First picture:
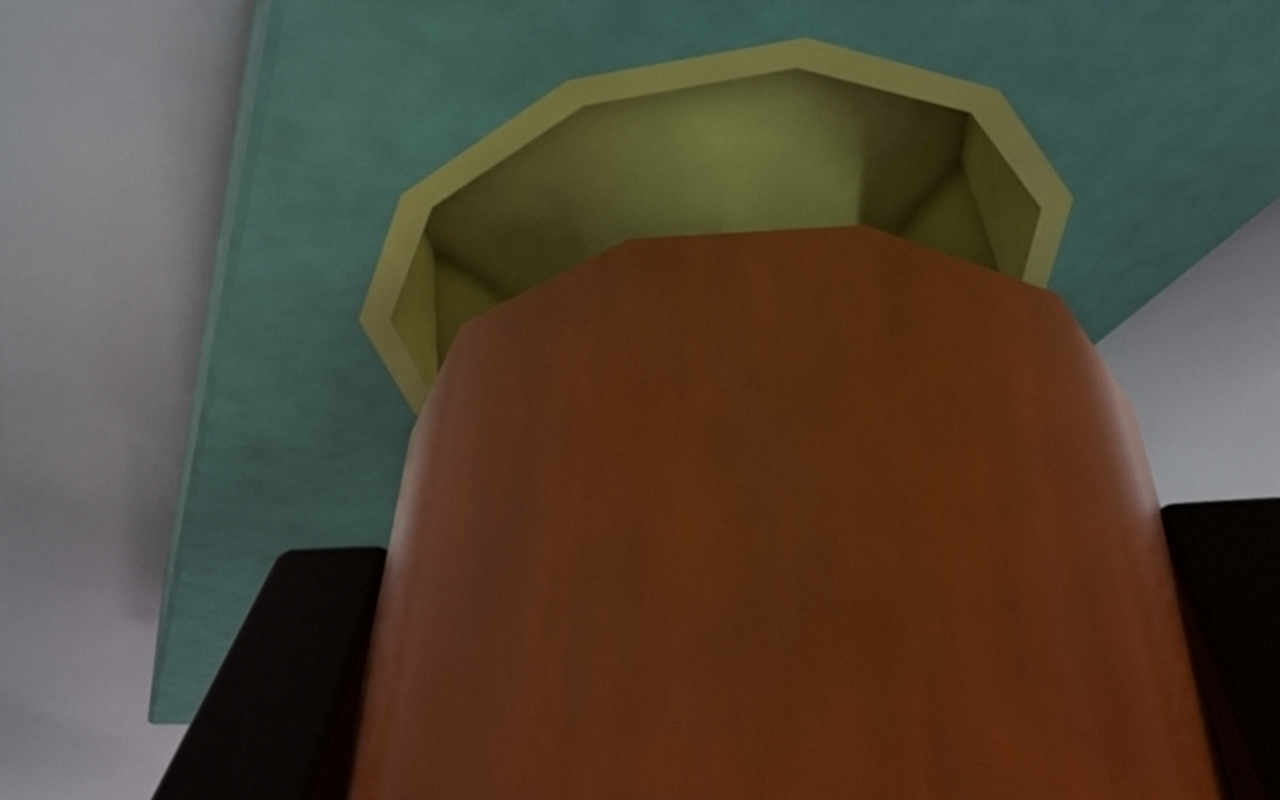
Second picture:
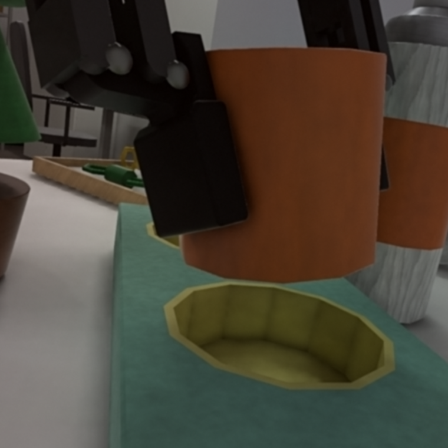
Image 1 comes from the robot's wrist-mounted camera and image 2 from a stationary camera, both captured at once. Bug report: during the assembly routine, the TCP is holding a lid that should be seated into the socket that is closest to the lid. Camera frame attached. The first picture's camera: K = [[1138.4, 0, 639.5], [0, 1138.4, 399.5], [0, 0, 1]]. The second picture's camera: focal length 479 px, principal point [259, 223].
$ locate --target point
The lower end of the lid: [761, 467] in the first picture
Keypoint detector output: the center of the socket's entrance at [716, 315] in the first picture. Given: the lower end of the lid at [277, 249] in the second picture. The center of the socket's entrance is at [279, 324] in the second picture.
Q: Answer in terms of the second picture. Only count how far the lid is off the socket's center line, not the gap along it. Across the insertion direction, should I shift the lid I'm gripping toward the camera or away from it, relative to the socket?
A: I should shift it toward the camera.

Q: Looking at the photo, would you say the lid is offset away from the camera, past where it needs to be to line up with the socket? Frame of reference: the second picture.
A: Yes

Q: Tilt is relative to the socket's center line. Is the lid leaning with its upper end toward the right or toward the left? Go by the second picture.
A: Its upper end is leaning toward the left.

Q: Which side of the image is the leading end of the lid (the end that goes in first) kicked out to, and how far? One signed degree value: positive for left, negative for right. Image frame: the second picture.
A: -10°

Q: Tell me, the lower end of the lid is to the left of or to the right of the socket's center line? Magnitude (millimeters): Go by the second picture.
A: 4 mm left

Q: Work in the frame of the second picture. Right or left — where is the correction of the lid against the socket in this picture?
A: Right

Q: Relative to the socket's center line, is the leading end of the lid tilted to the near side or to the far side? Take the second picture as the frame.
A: Far side

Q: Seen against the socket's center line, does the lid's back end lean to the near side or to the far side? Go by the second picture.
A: Near side
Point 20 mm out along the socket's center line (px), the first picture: [763, 565]
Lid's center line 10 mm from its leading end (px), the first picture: [765, 613]
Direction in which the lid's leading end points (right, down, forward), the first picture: [0.04, -0.80, 0.60]
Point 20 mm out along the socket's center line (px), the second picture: [297, 237]
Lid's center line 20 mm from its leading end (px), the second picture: [278, 158]
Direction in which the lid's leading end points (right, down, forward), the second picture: [0.00, 0.97, 0.24]
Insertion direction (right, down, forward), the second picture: [-0.18, 0.96, 0.21]
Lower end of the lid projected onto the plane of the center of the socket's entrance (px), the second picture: [265, 314]
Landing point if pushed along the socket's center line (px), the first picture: [723, 270]

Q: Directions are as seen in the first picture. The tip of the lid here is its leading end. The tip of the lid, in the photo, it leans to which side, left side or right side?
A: right

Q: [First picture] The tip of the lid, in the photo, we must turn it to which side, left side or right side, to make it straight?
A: left
